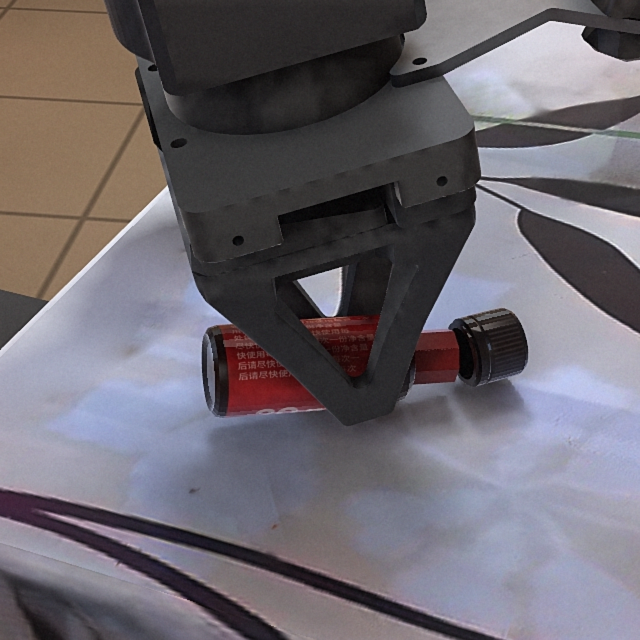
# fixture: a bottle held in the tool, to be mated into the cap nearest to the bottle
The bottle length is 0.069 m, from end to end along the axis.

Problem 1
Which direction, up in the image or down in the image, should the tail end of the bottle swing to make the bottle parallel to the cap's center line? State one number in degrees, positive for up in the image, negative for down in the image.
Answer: -10
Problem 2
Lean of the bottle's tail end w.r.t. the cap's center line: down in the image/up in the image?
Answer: Up
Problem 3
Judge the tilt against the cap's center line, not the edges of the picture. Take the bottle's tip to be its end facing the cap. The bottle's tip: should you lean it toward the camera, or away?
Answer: away
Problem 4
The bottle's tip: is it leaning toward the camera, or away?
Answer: toward
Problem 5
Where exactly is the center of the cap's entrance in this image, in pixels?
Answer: x=461, y=353
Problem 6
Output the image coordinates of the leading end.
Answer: x=450, y=355
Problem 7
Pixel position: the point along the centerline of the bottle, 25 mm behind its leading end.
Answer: x=365, y=361
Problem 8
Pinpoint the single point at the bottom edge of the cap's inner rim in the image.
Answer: x=468, y=379
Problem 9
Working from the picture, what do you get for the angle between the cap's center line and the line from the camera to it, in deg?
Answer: 67
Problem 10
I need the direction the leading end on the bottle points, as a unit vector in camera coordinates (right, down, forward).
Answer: [0.97, -0.06, 0.24]
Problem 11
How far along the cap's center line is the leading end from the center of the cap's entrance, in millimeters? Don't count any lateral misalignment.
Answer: 3.3 mm
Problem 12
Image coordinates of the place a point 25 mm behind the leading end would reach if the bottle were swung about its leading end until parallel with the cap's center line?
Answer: x=369, y=376
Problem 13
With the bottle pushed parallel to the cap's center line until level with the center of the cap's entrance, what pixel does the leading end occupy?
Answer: x=461, y=352
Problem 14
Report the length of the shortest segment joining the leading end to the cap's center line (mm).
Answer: 0.4
